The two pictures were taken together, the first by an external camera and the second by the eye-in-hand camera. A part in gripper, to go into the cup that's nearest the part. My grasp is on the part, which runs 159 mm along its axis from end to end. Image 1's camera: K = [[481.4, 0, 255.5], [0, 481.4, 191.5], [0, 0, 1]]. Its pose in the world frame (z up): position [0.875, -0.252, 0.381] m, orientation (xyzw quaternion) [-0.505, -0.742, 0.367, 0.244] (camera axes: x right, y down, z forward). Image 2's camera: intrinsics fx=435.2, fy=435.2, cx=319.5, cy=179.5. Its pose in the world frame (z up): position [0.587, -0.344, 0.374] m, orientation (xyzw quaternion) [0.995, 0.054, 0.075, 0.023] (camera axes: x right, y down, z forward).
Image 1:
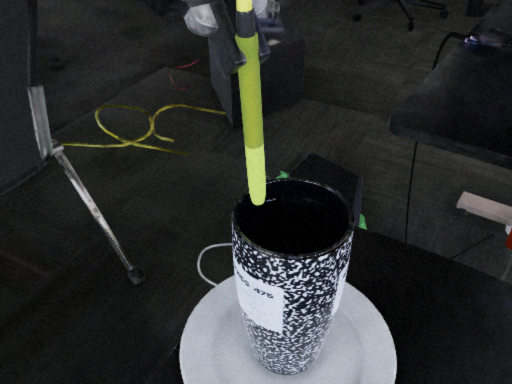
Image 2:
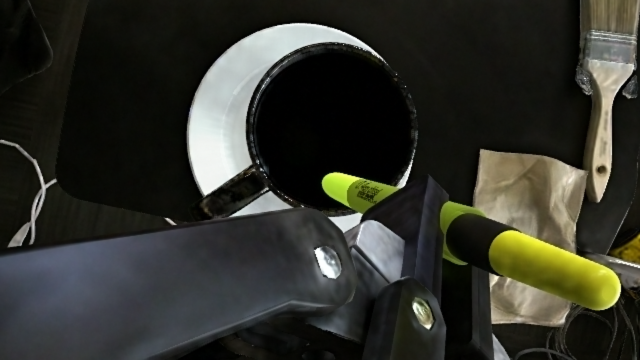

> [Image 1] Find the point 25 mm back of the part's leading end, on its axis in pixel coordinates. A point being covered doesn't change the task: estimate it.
x=256, y=174

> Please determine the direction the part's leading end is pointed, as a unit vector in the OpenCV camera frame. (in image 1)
[0.06, 0.75, 0.65]

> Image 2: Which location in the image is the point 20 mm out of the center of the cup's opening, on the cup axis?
x=342, y=128

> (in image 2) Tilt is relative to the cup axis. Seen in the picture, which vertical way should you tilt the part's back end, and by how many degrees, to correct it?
Up, 2°

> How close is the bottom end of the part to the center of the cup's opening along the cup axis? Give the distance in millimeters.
3.0 mm

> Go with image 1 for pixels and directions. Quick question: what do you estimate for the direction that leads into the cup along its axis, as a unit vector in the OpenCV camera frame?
[0.01, 0.79, 0.61]

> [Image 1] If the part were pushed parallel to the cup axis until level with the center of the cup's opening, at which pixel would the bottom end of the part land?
x=258, y=204

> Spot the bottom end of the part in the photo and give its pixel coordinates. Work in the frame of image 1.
x=258, y=201

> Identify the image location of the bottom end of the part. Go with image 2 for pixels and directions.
x=330, y=183

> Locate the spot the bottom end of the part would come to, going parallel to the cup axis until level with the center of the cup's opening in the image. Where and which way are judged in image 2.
x=329, y=182

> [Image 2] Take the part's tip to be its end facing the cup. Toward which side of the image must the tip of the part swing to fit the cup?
Right

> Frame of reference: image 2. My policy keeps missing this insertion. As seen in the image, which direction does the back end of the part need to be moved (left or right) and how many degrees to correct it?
Left, 4 degrees

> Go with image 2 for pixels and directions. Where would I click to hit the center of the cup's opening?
x=334, y=130

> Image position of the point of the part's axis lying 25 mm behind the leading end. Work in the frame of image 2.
x=344, y=188

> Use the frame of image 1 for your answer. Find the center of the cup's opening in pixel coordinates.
x=292, y=213

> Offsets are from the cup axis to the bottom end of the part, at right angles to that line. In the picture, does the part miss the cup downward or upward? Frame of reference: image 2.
It misses downward in the picture.

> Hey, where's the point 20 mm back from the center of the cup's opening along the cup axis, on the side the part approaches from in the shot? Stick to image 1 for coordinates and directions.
x=293, y=190

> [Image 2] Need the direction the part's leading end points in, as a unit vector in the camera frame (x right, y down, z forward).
[-0.21, -0.09, 0.97]
